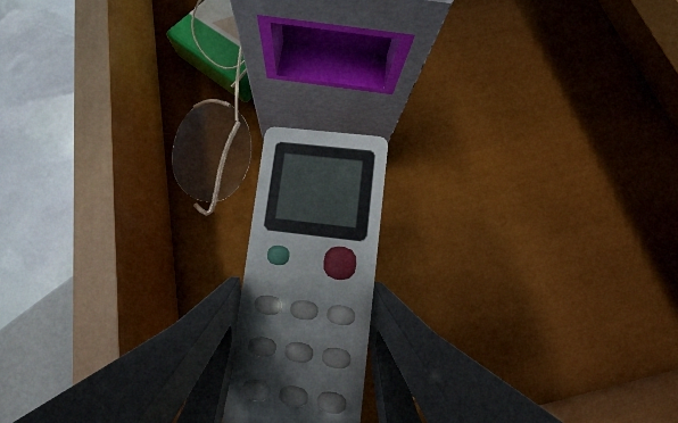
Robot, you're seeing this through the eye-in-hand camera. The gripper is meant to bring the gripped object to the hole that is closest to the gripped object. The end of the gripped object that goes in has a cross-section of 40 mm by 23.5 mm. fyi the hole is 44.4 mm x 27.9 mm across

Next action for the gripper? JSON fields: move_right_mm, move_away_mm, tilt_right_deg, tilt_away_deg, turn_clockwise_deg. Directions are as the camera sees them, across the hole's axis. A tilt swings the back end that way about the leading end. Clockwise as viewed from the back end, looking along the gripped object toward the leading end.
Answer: {"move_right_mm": -2.8, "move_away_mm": -4.2, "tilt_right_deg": -1, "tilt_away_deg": -10, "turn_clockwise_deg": 5}
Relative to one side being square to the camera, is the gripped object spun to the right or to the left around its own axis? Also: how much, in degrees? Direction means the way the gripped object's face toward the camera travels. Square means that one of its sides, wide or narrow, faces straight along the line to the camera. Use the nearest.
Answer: 4.7° left
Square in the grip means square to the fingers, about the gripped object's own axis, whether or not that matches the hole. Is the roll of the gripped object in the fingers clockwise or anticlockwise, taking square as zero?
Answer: anticlockwise
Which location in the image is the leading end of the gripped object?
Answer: (328, 143)
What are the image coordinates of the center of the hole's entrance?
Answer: (332, 59)
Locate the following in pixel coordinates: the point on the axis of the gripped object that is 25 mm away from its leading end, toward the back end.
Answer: (319, 212)
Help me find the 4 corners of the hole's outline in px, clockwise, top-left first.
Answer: (270, 22), (400, 39), (383, 89), (276, 75)
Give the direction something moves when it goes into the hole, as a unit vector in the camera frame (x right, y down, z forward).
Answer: [0.14, -0.93, 0.33]
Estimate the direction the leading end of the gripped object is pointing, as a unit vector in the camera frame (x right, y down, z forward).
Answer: [0.12, -0.98, 0.17]
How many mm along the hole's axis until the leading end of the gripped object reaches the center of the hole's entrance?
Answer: 32.8 mm
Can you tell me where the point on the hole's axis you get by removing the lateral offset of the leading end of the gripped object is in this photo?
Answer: (320, 136)
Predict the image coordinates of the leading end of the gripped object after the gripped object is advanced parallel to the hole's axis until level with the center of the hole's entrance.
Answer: (338, 67)
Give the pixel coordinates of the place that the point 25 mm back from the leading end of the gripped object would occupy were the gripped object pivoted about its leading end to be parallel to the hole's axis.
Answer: (318, 209)
